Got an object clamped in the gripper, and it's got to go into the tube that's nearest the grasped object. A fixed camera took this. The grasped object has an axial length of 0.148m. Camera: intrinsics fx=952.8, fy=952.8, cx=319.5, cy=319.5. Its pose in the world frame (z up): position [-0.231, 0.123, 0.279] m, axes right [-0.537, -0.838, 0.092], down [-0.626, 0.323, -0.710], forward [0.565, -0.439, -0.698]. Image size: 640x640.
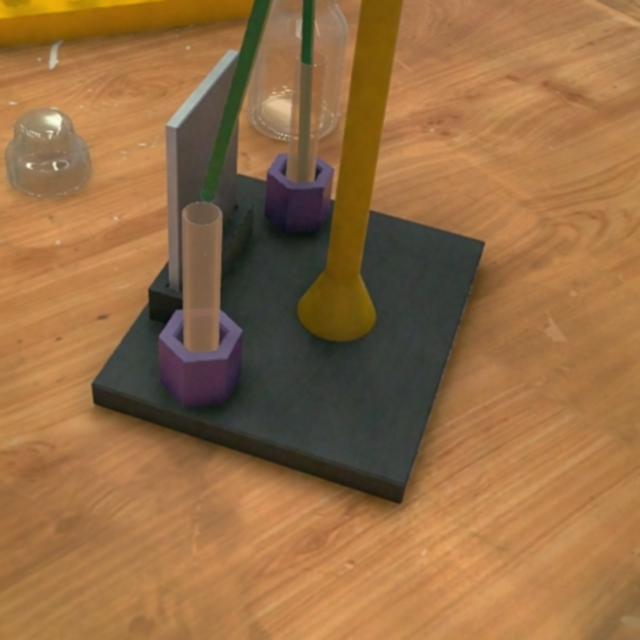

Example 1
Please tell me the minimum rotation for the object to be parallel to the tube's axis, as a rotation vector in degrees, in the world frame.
[-5, 13, 0]

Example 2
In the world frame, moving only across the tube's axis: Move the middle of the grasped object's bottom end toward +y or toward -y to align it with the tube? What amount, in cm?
0.22 cm +y

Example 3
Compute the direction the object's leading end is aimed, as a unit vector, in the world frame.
[0.23, 0.08, -0.97]

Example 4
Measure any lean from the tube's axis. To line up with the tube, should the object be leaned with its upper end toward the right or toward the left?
Its upper end should be leaned toward the left.

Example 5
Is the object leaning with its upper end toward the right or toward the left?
Its upper end is leaning toward the right.

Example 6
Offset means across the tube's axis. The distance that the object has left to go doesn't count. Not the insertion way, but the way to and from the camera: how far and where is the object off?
2.1 mm too far from the camera

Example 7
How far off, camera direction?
2.1 mm too far from the camera.

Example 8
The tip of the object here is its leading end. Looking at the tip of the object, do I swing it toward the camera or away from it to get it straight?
Toward

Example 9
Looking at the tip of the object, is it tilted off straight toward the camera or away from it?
Away
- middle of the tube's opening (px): (202, 213)
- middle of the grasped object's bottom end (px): (206, 200)
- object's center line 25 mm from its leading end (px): (223, 142)
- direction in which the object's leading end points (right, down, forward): [-0.28, 0.57, 0.77]
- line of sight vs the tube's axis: 52°
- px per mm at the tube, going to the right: 3.2
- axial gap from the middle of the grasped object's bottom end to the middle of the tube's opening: 0.37 cm
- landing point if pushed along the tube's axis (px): (206, 209)
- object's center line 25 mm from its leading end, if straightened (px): (207, 132)
